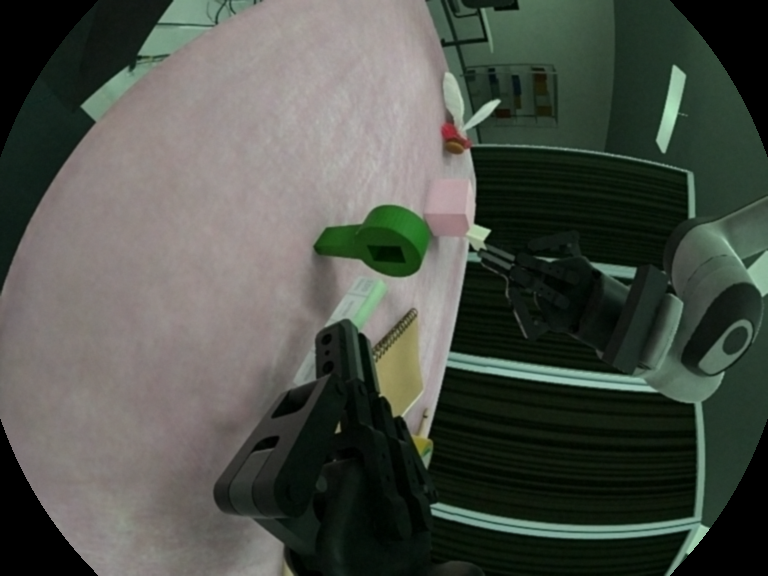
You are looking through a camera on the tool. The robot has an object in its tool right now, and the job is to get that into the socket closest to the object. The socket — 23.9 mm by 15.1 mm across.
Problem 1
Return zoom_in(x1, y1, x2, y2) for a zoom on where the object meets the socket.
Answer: zoom_in(330, 230, 430, 330)
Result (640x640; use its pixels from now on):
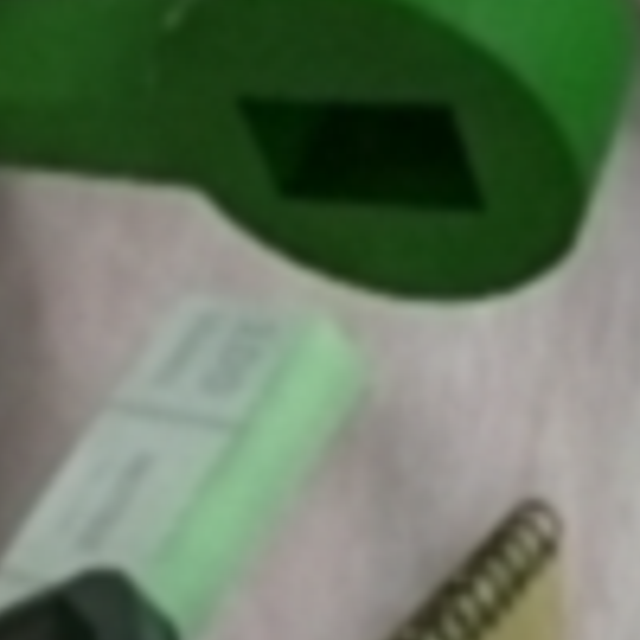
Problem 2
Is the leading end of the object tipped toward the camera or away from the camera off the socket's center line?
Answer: toward
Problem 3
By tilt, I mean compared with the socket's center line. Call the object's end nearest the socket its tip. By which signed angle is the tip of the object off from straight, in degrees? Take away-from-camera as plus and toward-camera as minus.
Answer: -9°
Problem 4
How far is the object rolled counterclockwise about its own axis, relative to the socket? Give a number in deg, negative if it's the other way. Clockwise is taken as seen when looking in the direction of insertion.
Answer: 15
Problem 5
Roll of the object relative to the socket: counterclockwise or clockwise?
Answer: counterclockwise
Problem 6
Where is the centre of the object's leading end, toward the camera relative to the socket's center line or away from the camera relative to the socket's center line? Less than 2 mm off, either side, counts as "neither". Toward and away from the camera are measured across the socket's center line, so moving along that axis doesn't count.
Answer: away
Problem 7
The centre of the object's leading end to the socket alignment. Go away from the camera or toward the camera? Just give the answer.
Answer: toward
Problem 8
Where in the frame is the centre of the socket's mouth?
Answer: x=361, y=155
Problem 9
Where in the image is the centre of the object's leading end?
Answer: x=277, y=332
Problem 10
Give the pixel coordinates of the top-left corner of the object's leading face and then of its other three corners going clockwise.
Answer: x=184, y=294, x=319, y=307, x=374, y=372, x=239, y=355
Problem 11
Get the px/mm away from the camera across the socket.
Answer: 6.1
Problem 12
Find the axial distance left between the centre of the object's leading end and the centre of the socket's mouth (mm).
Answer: 21.3 mm
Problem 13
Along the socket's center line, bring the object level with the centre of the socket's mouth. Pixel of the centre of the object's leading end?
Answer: x=353, y=173
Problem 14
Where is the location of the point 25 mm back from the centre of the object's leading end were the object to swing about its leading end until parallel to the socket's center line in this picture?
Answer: x=175, y=548
